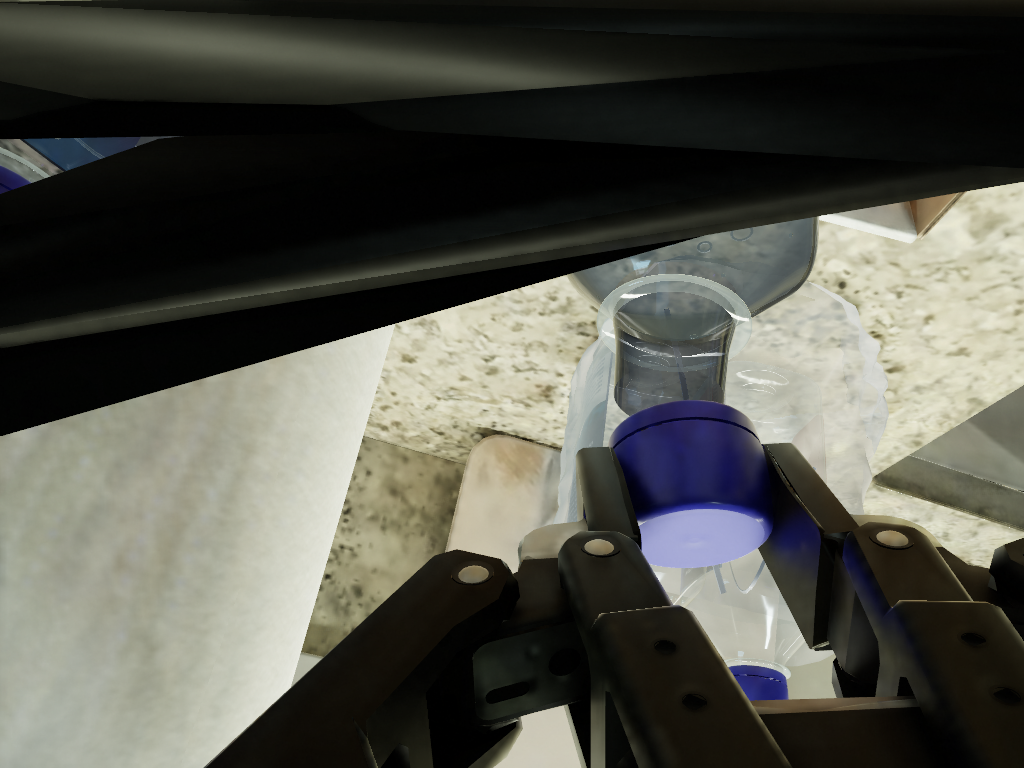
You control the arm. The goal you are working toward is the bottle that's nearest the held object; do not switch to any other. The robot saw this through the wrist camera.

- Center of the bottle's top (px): x=668, y=398
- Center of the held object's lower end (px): x=680, y=439
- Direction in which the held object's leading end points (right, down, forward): [0.00, -0.81, 0.58]

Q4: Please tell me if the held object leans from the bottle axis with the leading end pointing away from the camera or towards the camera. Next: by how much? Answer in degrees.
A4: Away, 1°

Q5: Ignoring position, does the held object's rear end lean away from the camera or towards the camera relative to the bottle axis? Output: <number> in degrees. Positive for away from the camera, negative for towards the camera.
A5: -1

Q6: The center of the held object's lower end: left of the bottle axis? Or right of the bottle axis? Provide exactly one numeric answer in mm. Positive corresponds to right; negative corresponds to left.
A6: 2.9

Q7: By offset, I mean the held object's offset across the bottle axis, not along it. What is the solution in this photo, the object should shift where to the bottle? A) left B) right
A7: A
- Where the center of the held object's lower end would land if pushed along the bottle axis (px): x=683, y=397
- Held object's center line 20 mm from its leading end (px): x=693, y=531

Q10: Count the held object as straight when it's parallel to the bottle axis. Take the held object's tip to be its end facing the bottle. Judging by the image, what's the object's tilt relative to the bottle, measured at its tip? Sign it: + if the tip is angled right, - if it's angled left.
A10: -9°

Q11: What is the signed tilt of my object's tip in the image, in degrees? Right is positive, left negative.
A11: -9°
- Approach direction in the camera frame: [0.15, -0.83, 0.54]
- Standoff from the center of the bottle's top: 9.8 mm
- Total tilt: 9°
